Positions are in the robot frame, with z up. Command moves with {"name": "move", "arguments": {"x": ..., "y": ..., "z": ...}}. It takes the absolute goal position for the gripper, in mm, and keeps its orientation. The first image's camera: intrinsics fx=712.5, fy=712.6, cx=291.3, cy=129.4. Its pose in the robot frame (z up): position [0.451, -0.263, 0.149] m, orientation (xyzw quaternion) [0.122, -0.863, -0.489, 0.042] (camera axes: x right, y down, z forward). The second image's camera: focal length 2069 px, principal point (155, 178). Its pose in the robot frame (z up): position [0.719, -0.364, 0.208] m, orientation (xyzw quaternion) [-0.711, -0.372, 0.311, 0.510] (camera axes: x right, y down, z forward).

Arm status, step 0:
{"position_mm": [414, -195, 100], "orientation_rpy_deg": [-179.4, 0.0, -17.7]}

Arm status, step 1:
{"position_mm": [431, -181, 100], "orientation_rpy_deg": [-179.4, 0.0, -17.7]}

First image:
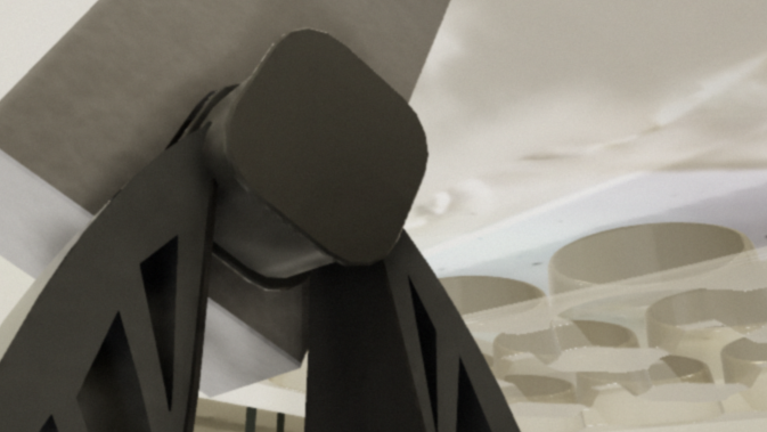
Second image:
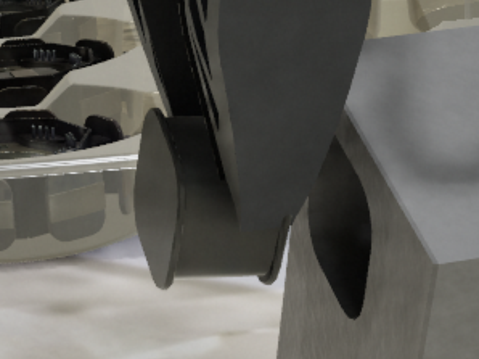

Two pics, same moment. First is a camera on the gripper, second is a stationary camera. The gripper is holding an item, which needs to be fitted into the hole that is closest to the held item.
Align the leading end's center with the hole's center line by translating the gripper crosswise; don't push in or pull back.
{"name": "move", "arguments": {"x": 425, "y": -179, "z": 91}}

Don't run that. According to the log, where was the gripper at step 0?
[414, -195, 100]

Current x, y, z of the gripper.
[431, -181, 100]
